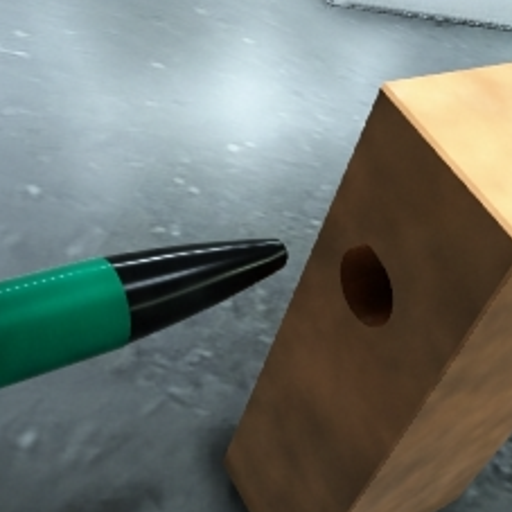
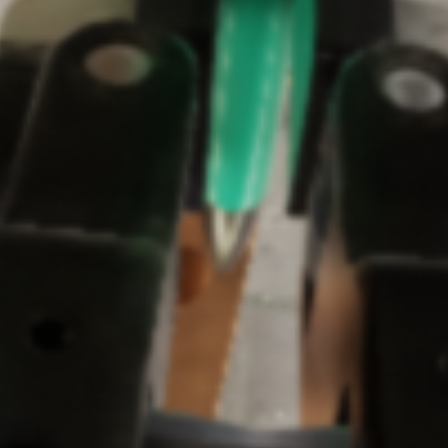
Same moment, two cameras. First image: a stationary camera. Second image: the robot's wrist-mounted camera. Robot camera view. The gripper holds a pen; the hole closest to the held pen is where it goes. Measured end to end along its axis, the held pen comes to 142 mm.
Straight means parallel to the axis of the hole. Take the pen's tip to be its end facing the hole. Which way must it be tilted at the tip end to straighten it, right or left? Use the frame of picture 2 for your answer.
left
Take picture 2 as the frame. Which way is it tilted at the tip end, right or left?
right
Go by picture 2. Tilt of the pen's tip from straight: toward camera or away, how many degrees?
Away, 2°
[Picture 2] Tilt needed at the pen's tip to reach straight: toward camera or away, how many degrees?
Toward, 2°
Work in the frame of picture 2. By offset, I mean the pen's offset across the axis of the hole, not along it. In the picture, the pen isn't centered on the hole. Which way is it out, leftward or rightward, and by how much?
Rightward, 6.7 mm
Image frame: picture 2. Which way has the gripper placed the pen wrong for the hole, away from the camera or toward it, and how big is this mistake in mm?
Toward the camera, 2.8 mm.
